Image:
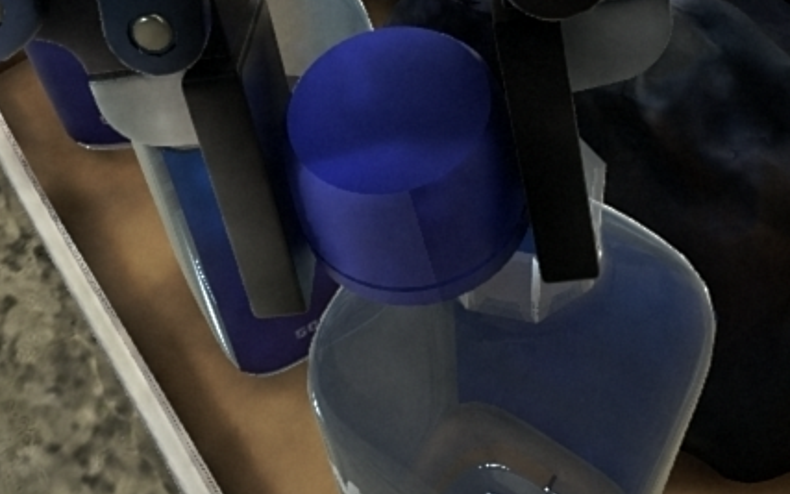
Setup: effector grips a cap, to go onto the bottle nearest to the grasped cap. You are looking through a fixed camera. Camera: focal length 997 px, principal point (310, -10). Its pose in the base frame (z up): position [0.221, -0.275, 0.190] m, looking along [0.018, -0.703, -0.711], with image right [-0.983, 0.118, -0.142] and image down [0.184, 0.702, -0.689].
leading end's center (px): (416, 199)
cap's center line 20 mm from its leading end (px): (388, 112)
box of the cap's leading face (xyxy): [303, 105, 534, 308]
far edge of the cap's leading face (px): (414, 106)
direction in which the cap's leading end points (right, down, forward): [0.24, 0.68, 0.69]
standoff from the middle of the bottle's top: 4.5 mm
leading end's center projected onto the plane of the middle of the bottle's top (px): (418, 217)
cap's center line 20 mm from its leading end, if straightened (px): (405, 111)

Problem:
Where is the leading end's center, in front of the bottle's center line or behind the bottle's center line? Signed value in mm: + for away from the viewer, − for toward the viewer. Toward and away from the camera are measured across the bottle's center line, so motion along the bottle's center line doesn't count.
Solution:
-5.5

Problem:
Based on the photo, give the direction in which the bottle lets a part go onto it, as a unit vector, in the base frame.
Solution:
[0.00, 0.00, -1.00]

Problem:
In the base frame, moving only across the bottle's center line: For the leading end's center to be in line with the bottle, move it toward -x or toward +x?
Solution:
-x

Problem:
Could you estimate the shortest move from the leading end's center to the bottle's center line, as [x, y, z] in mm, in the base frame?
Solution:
[-14.2, -3.0, 0.0]

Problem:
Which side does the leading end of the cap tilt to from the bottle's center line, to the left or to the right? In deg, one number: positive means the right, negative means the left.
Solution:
5.7

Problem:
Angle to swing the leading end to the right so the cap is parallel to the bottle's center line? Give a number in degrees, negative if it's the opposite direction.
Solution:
-5.7

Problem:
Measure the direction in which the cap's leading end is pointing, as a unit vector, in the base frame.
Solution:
[-0.10, 0.02, -1.00]
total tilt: 5.7°
